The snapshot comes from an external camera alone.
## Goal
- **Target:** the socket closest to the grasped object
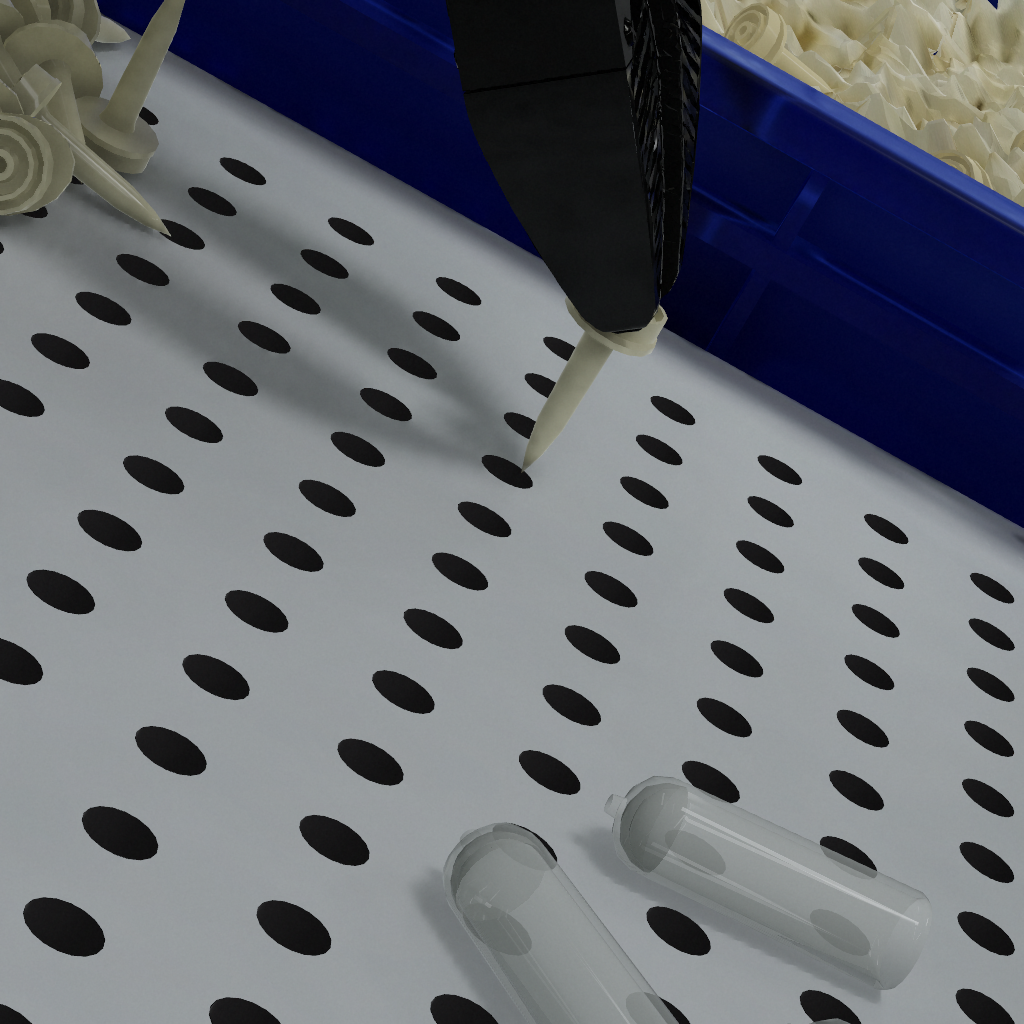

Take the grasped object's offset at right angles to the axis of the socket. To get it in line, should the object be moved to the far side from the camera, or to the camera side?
To the camera side, 1.8 mm.
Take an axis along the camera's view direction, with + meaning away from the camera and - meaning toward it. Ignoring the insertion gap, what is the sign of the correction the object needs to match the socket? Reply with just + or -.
-
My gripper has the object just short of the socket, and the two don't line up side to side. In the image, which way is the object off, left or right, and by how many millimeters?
Right, 2.3 mm
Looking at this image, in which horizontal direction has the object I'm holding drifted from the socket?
To the right.
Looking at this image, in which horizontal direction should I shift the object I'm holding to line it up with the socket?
To the left.
